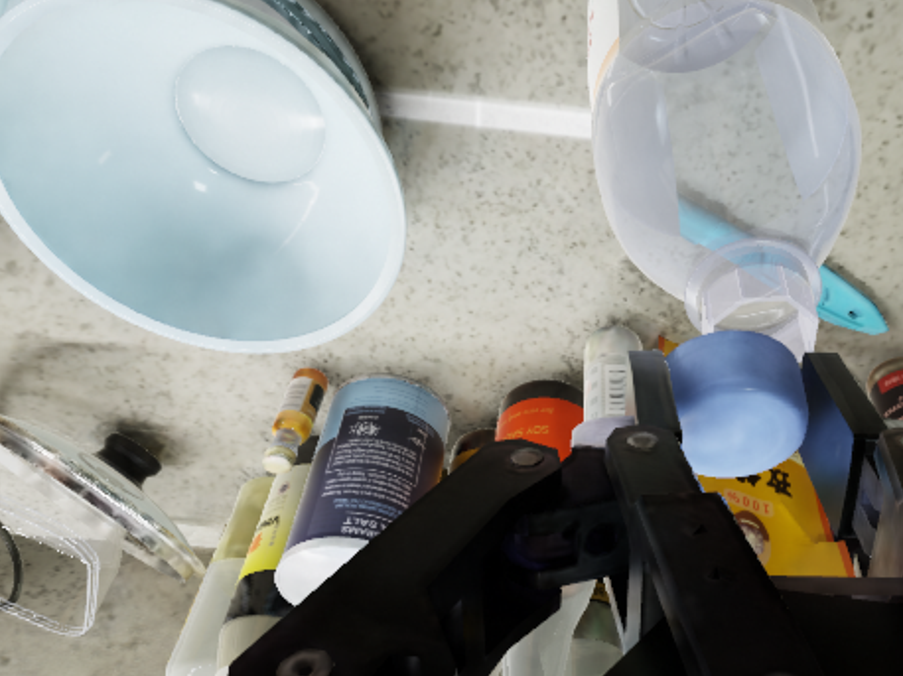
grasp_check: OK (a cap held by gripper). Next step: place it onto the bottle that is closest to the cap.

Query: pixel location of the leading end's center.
(725, 382)

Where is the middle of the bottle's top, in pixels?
(761, 339)

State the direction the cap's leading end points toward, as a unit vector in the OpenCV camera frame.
[0.01, -0.72, 0.70]

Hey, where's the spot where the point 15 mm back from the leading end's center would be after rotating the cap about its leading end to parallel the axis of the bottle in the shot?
(733, 434)

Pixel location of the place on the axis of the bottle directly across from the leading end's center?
(769, 380)

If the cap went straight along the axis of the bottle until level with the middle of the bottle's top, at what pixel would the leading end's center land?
(719, 341)
